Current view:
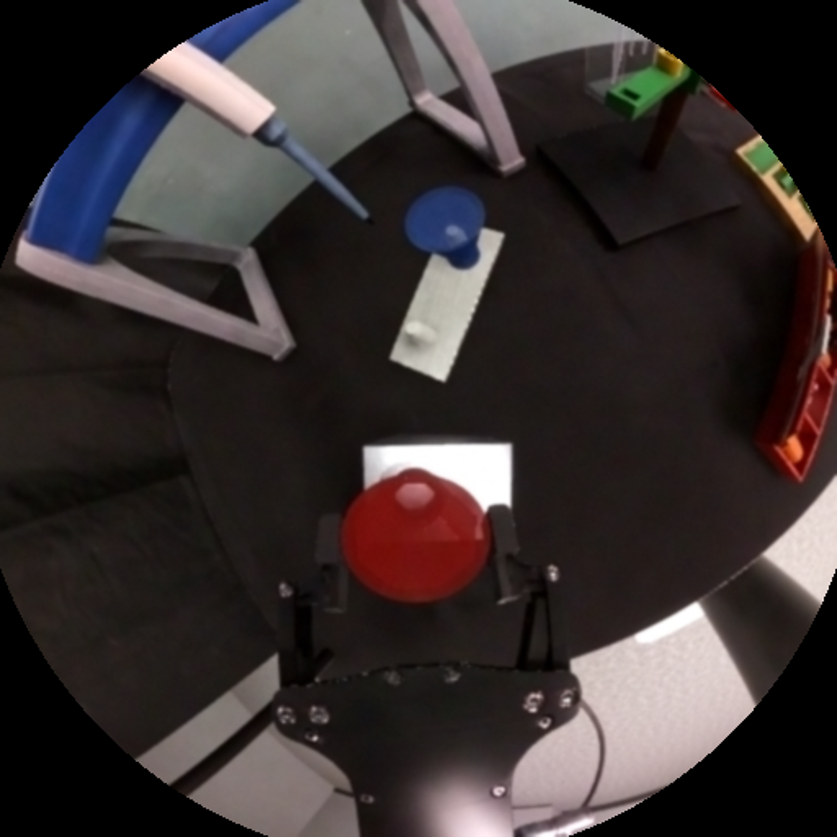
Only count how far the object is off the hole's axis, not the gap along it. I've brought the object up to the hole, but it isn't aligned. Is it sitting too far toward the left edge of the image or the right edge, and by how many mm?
The right edge, 3 mm
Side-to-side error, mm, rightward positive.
3 mm
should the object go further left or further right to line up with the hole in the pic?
further left
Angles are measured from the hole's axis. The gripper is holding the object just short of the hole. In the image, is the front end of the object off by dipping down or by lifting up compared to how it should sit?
up
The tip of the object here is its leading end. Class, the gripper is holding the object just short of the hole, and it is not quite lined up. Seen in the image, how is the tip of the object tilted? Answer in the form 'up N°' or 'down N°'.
up 6°
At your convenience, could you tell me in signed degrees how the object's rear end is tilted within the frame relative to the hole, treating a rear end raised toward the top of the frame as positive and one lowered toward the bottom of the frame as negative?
-6°
